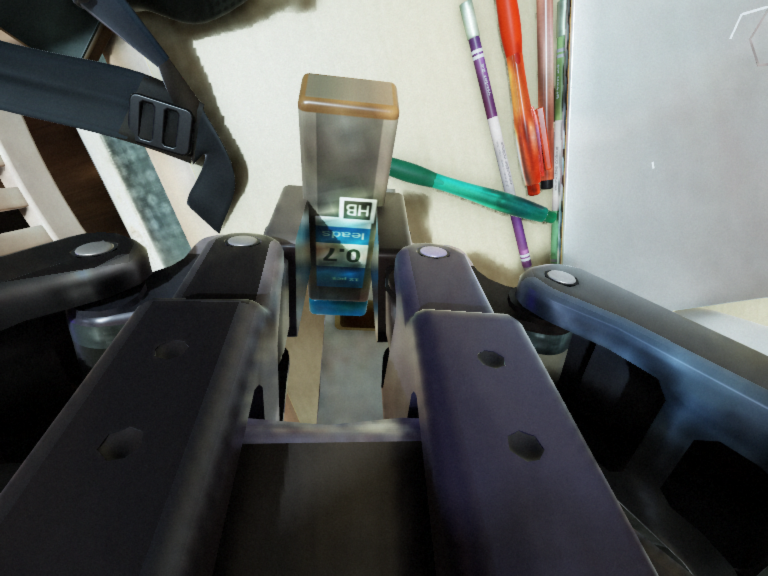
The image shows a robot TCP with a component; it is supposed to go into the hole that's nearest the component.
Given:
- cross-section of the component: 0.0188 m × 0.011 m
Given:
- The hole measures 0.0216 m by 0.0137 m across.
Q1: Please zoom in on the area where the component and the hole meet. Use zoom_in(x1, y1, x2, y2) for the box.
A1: zoom_in(150, 50, 520, 420)
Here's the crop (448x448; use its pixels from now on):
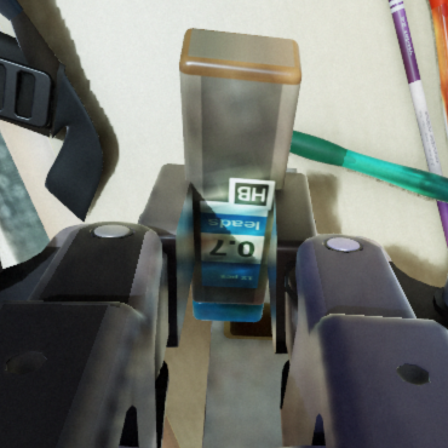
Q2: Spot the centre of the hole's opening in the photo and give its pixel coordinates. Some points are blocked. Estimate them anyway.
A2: (264, 320)
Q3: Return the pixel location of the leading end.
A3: (227, 307)
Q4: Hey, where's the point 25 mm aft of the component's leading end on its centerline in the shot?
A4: (231, 249)
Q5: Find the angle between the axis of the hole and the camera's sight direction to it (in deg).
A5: 43.6
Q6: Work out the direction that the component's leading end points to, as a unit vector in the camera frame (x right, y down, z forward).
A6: [-0.13, 0.58, 0.80]
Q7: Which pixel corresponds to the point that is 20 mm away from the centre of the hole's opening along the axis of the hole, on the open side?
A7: (270, 273)
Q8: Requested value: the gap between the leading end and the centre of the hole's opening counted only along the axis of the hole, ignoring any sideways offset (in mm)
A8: 15
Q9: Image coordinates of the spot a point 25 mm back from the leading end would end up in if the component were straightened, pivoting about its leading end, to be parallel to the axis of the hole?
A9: (232, 235)
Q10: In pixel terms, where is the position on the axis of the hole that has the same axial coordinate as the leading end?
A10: (269, 286)
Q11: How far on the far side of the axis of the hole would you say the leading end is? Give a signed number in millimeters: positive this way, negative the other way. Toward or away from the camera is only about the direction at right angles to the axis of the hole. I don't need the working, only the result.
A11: -10
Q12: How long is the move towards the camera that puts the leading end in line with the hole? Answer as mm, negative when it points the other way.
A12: -10
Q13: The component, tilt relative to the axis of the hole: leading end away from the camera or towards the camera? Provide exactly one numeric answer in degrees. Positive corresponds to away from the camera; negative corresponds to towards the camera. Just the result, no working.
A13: 11.5
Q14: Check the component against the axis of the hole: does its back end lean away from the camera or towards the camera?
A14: towards
